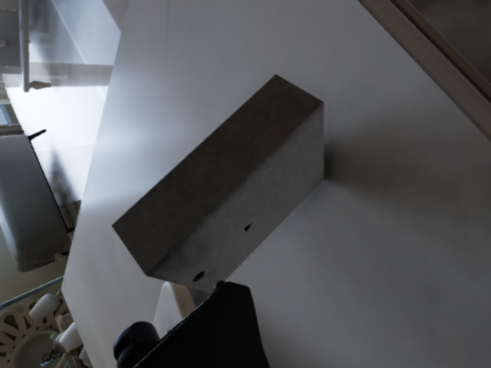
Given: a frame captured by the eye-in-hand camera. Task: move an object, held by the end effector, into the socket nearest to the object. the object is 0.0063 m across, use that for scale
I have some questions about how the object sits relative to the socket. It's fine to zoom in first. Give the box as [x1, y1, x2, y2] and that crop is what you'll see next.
[180, 220, 280, 320]
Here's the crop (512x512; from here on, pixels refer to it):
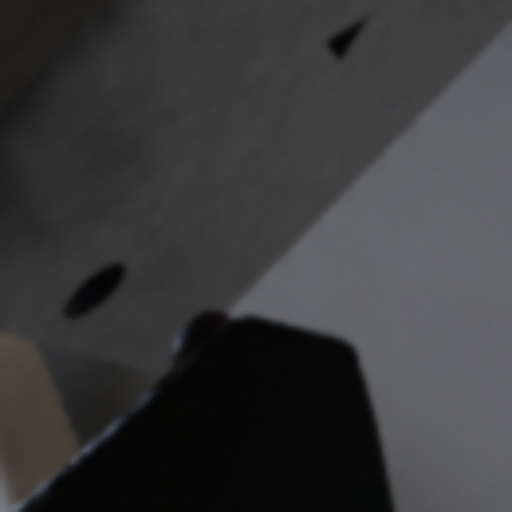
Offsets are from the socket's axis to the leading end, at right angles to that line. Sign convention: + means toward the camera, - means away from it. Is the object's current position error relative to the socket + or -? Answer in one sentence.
The error is +.
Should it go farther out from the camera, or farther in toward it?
Farther out from the camera, 2 mm.
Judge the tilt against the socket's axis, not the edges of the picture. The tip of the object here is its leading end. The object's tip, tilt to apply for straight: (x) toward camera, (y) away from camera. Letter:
y
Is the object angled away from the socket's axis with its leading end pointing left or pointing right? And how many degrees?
1° left
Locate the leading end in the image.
(189, 327)
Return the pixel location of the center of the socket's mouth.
(94, 291)
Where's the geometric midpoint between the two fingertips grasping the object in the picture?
(194, 343)
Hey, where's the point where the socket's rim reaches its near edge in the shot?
(85, 281)
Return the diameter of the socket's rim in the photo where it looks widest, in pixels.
78
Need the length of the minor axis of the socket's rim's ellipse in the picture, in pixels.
27
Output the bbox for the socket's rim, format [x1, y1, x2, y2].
[64, 263, 124, 319]
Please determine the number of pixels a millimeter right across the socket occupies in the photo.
11.3
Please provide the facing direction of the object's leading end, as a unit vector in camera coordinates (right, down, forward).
[-0.68, -0.64, 0.34]
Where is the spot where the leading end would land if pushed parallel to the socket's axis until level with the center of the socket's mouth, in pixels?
(126, 250)
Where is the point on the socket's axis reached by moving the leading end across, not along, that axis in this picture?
(156, 368)
